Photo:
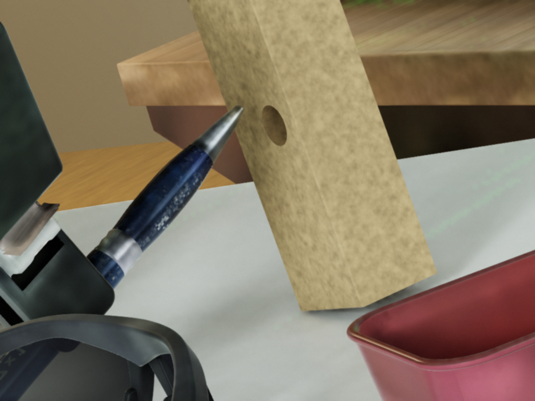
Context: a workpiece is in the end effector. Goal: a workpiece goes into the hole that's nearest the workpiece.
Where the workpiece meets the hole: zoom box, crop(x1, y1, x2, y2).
crop(130, 0, 350, 220)
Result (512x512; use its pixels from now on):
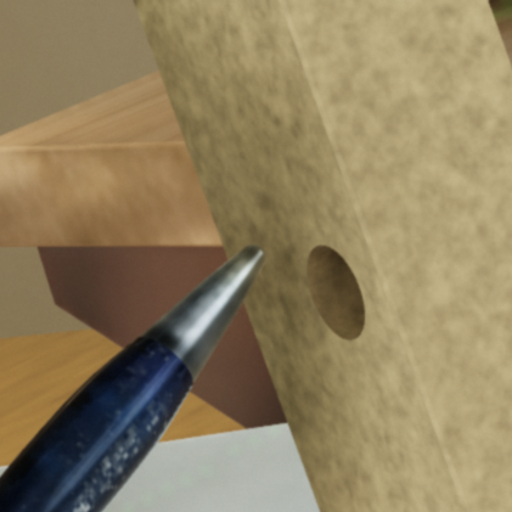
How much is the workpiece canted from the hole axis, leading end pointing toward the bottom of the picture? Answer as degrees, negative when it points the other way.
-25
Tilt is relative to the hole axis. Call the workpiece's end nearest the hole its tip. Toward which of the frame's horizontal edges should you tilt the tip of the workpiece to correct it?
Toward the bottom edge
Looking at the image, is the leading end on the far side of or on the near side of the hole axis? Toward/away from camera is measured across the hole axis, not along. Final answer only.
far side
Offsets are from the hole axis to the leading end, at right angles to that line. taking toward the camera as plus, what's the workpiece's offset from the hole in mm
-2.6 mm
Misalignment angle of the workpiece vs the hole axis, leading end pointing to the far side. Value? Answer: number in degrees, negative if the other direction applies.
0
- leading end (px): (258, 250)
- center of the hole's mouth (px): (335, 292)
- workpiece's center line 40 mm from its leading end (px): (52, 492)
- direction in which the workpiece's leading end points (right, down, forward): [0.58, -0.71, 0.40]
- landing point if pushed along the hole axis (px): (301, 234)
